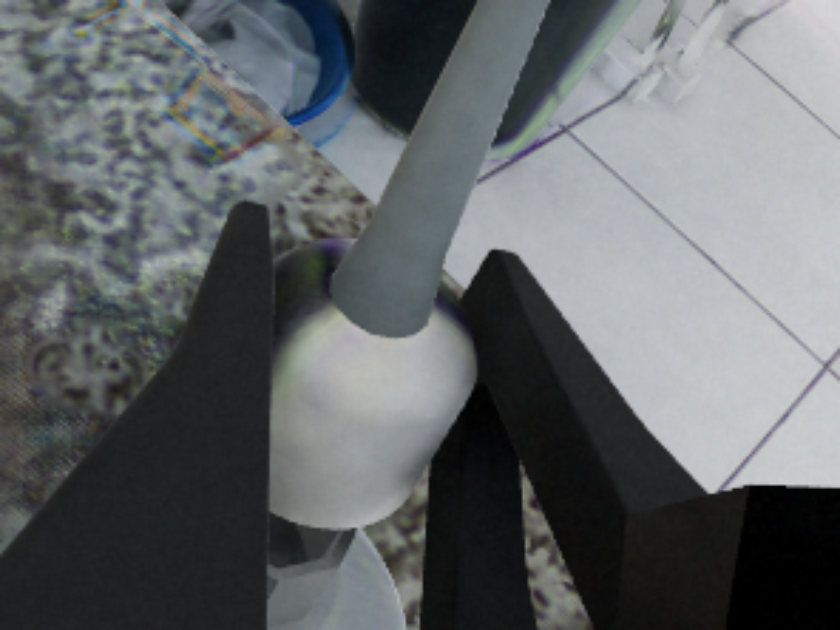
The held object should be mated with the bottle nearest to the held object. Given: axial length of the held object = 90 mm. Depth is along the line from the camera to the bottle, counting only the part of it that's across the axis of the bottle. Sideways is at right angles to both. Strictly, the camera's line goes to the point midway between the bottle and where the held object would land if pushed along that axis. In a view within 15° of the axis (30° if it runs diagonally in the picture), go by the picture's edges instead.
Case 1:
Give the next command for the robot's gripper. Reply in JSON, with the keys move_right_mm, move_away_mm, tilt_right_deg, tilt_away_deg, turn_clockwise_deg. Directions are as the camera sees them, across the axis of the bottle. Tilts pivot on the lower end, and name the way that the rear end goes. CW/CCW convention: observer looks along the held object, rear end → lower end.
{"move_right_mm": 0.0, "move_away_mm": -5.8, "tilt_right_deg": 2, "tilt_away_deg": -4, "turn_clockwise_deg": 0}
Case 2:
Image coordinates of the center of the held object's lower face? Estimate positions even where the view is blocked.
[314, 435]
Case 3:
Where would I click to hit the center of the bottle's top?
[278, 501]
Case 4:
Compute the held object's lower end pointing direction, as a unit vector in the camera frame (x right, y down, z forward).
[-0.34, 0.71, 0.62]
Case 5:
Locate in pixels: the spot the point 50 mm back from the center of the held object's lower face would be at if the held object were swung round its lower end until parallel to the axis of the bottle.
[486, 118]
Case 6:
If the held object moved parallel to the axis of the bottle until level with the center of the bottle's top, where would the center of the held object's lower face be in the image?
[298, 465]
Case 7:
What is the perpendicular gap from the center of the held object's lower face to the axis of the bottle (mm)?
6 mm
